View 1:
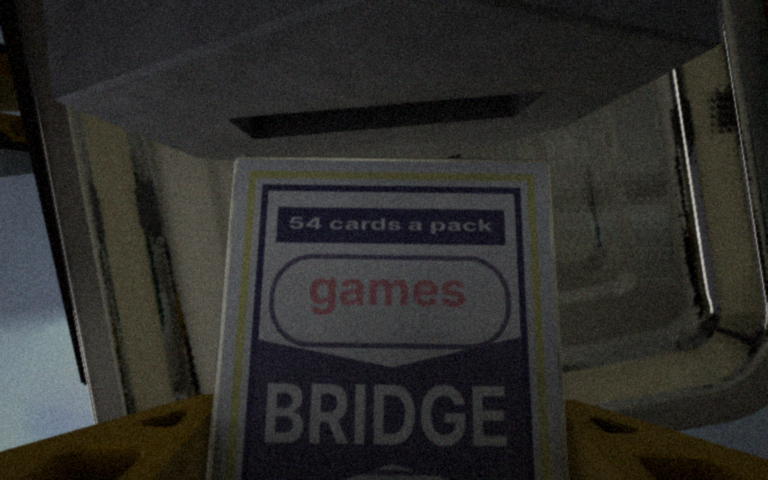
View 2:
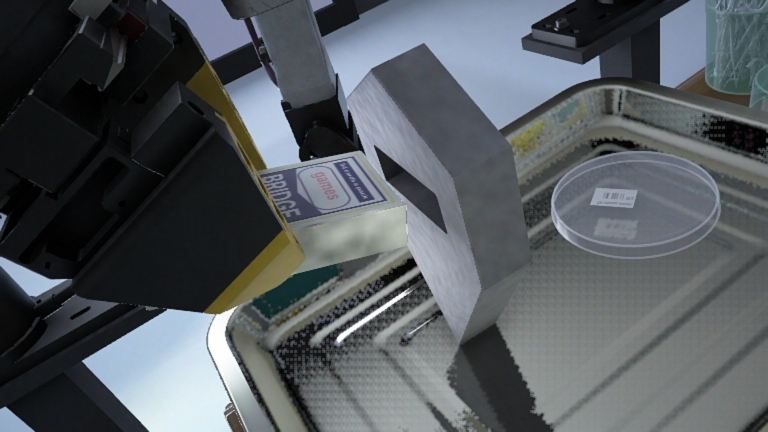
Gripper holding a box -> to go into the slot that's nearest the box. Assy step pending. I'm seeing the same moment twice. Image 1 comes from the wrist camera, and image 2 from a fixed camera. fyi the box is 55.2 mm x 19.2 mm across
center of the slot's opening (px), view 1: (386, 117)
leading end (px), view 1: (390, 174)
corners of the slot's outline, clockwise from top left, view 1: (225, 118), (547, 91), (515, 116), (254, 139)
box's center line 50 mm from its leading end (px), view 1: (387, 453)
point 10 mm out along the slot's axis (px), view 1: (390, 168)
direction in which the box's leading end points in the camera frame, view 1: [0.01, -0.97, 0.23]
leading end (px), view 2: (383, 194)
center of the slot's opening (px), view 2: (408, 186)
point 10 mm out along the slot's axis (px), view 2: (388, 197)
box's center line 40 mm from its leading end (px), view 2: (290, 215)
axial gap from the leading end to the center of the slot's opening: 11.4 mm
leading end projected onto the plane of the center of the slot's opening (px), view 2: (406, 181)
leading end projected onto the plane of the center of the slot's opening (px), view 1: (385, 114)

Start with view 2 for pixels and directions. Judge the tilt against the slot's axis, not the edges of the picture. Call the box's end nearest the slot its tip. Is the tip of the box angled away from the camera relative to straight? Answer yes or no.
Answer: yes

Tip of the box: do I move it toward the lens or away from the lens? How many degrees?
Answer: Toward the lens, 3°

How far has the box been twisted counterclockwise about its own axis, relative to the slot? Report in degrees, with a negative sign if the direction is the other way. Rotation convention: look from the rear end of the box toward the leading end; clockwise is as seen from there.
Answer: 1

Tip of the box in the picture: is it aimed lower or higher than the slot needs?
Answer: lower

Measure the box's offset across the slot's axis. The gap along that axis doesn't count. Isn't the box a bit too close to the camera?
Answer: Yes

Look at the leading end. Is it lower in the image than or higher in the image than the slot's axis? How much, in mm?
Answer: higher, 2.1 mm

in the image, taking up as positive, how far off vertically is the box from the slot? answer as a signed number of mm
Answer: +2.1 mm

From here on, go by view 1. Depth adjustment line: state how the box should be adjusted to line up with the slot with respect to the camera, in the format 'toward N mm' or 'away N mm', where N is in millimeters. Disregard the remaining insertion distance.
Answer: away 2.5 mm

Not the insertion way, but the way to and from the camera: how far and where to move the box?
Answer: 2.5 mm farther from the camera
